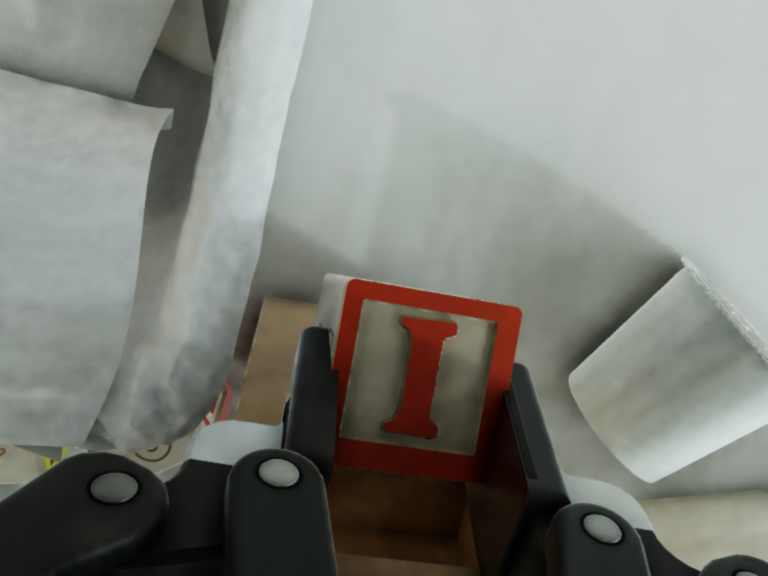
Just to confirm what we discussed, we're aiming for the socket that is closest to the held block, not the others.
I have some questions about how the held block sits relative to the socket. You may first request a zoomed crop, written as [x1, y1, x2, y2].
[130, 106, 600, 576]
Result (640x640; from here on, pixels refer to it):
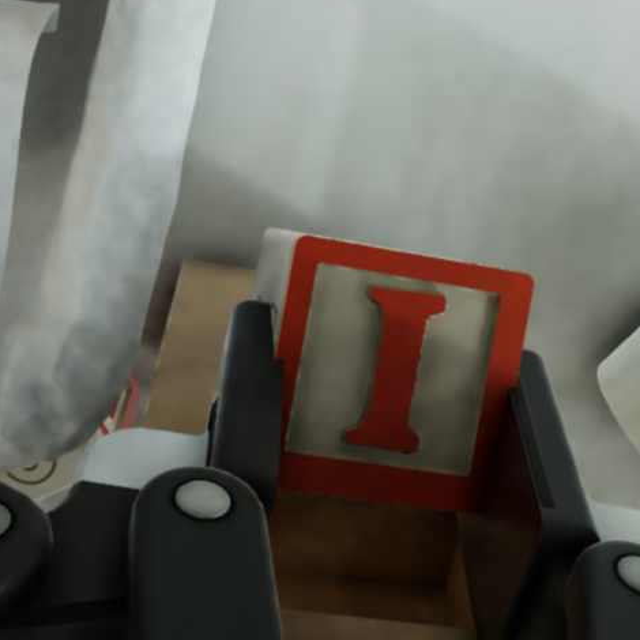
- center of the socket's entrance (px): (375, 540)
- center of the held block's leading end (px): (349, 470)
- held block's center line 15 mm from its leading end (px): (369, 357)
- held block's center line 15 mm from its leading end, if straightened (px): (369, 367)
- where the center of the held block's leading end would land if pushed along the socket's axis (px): (340, 513)

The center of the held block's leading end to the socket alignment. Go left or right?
right

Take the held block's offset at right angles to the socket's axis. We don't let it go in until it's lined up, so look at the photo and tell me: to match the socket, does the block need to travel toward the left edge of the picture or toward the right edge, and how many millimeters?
Toward the right edge, 5.1 mm

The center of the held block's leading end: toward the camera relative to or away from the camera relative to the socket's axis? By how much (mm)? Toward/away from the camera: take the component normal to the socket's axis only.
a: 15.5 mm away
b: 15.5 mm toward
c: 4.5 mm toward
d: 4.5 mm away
d

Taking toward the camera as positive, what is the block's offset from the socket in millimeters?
-4.5 mm

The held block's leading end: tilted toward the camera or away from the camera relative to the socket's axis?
toward

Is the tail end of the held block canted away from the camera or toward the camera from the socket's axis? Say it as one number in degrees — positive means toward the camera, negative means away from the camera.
-18

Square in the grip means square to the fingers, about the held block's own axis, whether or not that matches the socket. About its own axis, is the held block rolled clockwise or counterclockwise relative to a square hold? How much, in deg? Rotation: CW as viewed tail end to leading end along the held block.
counterclockwise, 5 degrees

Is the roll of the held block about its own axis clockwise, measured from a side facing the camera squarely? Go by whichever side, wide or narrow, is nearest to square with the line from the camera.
no

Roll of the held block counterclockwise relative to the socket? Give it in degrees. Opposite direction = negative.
6
